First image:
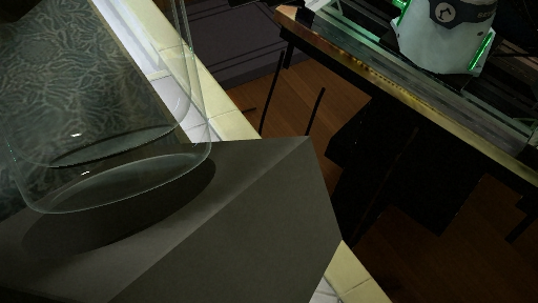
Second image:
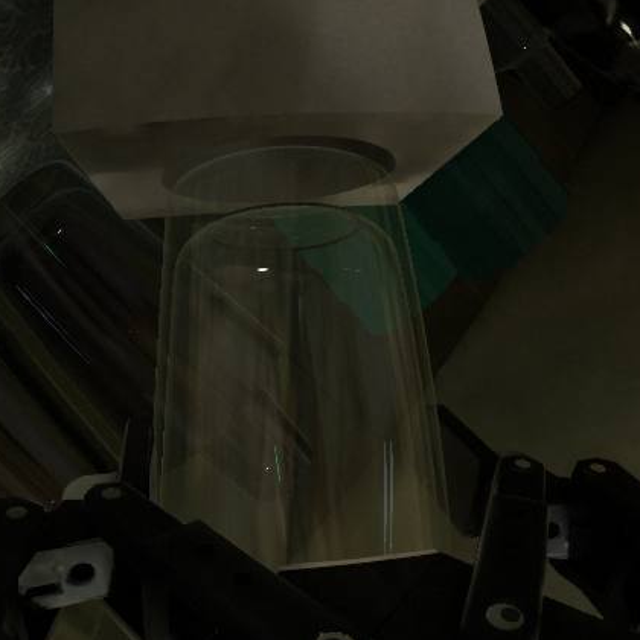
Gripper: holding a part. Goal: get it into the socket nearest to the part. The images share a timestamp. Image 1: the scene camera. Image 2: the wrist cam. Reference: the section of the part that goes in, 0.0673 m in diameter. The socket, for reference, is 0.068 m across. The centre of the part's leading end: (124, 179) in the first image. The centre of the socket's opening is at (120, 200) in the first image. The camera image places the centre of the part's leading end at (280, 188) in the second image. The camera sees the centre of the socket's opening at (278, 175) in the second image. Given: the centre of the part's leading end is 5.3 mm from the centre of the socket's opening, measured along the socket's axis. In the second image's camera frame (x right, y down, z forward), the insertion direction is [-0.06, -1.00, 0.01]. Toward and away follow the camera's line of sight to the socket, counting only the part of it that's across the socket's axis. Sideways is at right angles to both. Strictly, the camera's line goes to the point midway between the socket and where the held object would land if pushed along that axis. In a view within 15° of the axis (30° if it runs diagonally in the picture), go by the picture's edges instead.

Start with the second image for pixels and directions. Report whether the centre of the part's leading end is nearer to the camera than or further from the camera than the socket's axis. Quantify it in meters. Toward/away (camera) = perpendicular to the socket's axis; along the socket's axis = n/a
Nearer, 0.0049 m
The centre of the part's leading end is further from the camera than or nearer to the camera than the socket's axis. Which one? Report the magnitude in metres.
Nearer, 0.0049 m
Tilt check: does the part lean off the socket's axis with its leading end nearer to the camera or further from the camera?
Further
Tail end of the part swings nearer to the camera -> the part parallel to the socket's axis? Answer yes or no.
No
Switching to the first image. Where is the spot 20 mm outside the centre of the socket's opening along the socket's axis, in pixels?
(97, 147)
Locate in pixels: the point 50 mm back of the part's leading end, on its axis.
(76, 35)
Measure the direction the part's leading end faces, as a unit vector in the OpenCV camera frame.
[0.25, 0.94, 0.22]
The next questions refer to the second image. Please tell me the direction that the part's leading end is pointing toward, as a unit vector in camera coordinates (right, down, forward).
[-0.04, -0.99, 0.12]
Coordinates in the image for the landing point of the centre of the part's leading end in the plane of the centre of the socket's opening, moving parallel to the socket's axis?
(278, 170)
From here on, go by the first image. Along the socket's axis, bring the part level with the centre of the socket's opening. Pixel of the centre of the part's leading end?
(130, 193)
